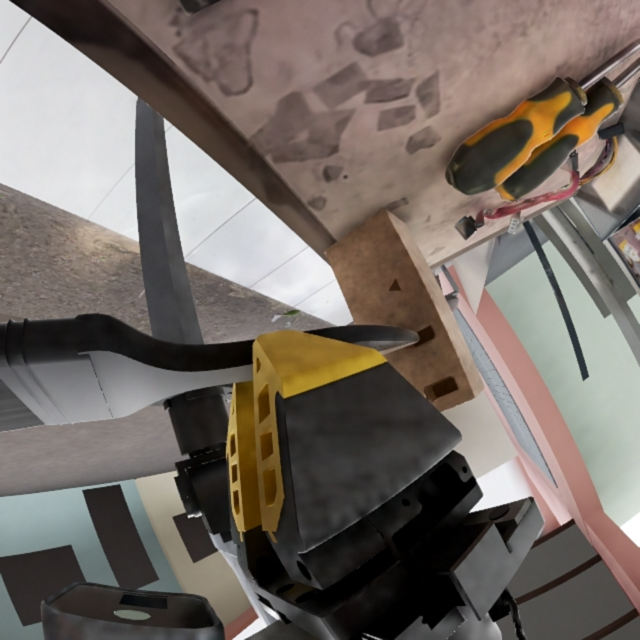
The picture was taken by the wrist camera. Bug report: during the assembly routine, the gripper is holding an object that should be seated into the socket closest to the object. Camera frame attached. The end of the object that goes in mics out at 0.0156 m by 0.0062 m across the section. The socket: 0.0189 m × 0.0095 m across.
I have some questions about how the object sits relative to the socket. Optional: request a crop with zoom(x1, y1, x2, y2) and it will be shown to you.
zoom(350, 300, 460, 410)
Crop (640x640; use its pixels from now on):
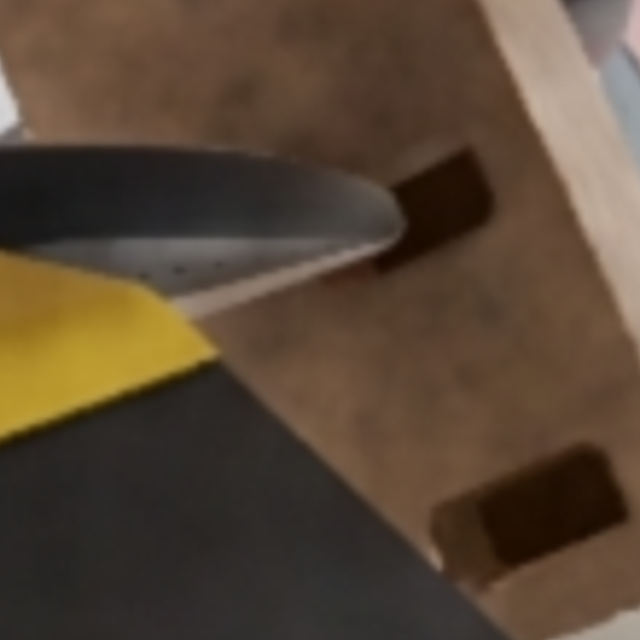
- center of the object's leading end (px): [389, 214]
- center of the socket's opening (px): [396, 212]
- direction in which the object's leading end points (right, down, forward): [0.83, -0.07, 0.55]
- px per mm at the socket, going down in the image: 10.7
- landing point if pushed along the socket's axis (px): [397, 214]
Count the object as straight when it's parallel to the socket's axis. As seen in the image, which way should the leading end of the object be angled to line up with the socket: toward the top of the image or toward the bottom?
bottom
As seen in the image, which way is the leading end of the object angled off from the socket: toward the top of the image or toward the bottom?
top
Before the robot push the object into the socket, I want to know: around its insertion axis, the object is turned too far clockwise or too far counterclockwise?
Too far counterclockwise
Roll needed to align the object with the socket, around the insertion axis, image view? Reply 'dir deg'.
cw 6
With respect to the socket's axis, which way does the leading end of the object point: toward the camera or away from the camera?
toward
